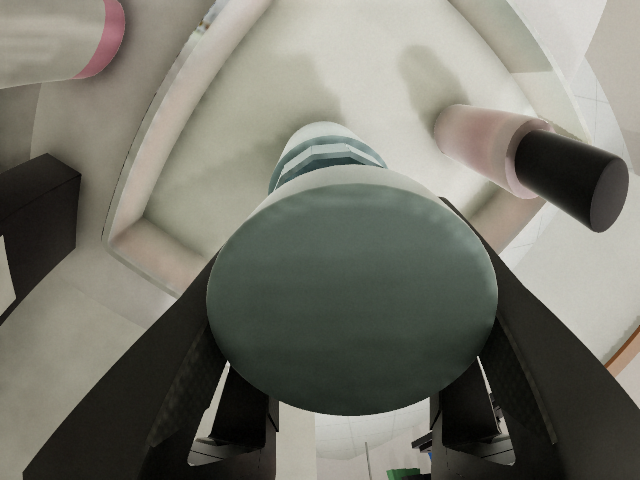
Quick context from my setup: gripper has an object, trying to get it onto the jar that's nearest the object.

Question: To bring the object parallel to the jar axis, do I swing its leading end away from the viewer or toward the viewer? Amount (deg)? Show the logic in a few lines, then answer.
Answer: Leading end at [351, 280]
10 mm back along its center line: [352, 316]
If it were straight, that would be at [359, 319]
The difference has a component of 4.7 px toward the viewer
At about 4.52 px/mm, that's 4.7 / 4.52 = 1.0 mm
Its tail end leans asin(1.0 / 10) = 6° that way, so its leading end points away from the viewer
Answer: 6° toward

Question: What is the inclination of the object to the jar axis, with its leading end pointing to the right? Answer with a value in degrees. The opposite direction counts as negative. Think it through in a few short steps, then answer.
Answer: Leading end at [351, 280]
10 mm back along its center line: [352, 316]
If it were straight, that would be at [359, 319]
The difference has a component of 6.4 px to the left
At about 6.59 px/mm, that's 6.4 / 6.59 = 1.0 mm
Its tail end leans asin(1.0 / 10) = 6° that way, so its leading end points to the right
Answer: 6
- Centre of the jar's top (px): [336, 218]
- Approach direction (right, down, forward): [-0.04, -0.48, 0.88]
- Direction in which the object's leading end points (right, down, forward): [0.08, -0.41, 0.91]
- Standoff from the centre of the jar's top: 26.6 mm
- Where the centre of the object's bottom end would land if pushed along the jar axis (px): [338, 219]
